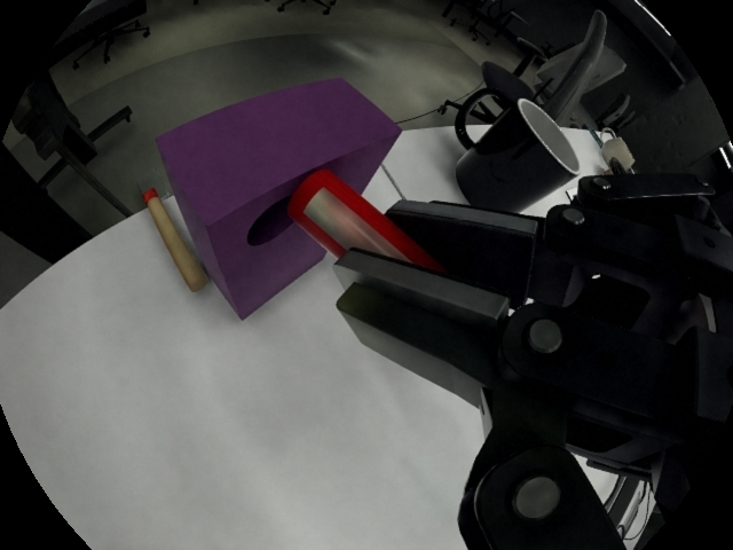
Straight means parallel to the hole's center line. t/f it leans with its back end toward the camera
true
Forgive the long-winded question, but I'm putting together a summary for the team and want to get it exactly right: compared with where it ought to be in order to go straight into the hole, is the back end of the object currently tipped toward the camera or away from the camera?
Toward
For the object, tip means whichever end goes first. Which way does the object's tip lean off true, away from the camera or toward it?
Away
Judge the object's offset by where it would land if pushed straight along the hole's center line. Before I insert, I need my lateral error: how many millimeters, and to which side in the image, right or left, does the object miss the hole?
11.3 mm, right
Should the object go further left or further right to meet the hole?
left
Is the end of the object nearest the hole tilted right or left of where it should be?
left
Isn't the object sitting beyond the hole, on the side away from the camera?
No
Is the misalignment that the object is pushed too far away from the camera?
No
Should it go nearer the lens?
No
